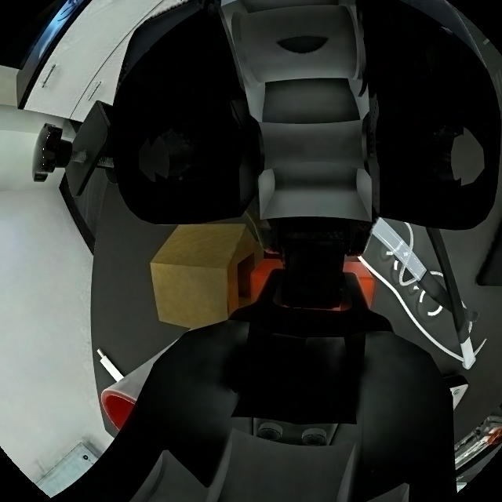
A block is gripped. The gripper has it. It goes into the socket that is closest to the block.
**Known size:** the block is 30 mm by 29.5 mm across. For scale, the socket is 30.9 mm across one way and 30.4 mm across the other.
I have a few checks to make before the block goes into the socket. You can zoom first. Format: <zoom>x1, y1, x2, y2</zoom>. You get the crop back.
<zoom>200, 180, 420, 400</zoom>
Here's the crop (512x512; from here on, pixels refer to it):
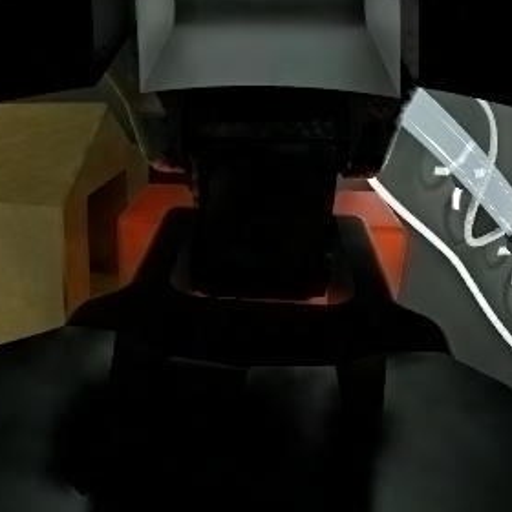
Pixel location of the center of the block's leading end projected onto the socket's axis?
[130, 243]
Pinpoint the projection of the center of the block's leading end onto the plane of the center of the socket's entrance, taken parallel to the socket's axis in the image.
[114, 253]
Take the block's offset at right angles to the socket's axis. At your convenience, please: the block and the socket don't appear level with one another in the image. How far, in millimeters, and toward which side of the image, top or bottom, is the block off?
Toward the bottom, 3 mm
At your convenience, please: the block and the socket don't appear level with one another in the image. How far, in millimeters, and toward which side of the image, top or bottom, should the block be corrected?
Toward the top, 3 mm
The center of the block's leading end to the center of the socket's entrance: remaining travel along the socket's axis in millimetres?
5 mm
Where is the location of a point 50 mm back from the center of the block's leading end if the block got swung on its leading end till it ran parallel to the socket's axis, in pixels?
[340, 267]
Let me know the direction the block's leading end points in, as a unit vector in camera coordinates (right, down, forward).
[-0.96, -0.03, 0.28]
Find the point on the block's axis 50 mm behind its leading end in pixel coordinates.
[340, 266]
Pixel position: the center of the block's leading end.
[134, 254]
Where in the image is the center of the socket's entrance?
[110, 241]
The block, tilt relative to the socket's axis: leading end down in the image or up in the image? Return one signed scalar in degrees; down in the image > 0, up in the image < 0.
0
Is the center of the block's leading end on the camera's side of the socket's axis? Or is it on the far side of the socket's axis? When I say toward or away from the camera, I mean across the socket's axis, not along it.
Far side
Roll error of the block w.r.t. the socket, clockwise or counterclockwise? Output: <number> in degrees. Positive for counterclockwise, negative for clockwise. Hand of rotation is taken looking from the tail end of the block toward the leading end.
1
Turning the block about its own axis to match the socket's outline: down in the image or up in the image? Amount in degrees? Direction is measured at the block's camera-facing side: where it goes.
Up, 1°
